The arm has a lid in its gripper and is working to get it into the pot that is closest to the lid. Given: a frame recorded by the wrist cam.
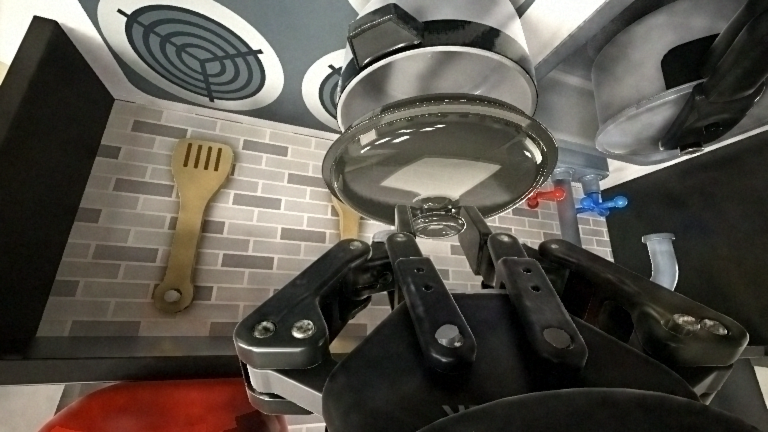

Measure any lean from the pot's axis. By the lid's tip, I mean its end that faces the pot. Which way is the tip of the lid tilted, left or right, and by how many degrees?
Left, 1.6 degrees
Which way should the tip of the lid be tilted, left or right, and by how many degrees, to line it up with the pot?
Right, 1.6 degrees
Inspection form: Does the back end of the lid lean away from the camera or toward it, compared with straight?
The back end leans 5.3° toward the camera.
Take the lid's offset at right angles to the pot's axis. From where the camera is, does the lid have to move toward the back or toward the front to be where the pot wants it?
back
